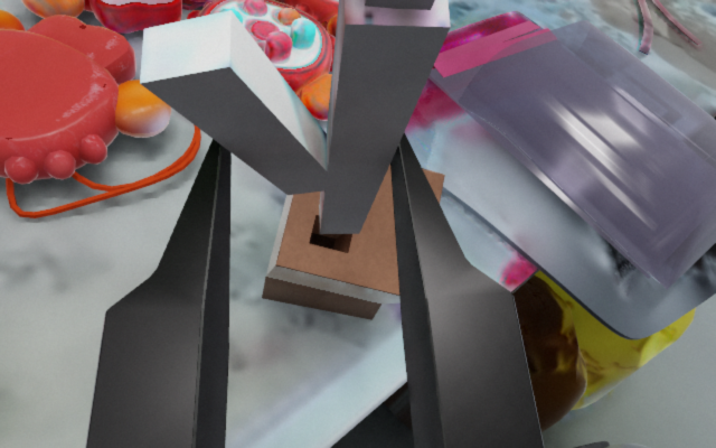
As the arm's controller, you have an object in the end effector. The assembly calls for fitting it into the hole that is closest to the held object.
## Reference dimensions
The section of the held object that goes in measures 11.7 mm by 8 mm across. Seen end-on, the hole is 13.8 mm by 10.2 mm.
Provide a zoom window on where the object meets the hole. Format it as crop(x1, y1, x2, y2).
crop(240, 150, 400, 310)
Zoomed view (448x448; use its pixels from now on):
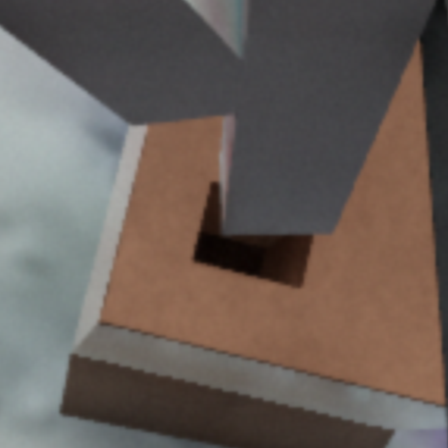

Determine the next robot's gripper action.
Tilt the object's rear end 7° to the right and 5° toward the bottom of the picture, pivoting on its leading end. Turn it 14° clockwise, as seen from its rear end. Shift the object 4.1 mm to the right and 1.1 mm toward the top of the picture. Then guide it straight in.

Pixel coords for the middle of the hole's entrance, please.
(256, 234)

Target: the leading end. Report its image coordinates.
(276, 195)

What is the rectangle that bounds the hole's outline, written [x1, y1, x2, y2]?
[191, 180, 319, 288]

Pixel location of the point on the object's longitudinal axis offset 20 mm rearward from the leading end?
(295, 135)

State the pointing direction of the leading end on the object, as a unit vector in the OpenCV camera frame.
[-0.12, 0.25, 0.96]

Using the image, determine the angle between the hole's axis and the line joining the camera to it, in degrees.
14

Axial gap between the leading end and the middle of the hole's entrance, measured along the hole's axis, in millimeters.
Unclear when looking along the axis: roughly 19 to 37 mm. A look from the side would settle it.

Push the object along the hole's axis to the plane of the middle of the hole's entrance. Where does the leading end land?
(223, 242)

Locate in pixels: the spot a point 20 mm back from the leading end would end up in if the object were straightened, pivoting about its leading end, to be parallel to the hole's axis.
(323, 154)

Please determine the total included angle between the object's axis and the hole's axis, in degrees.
8
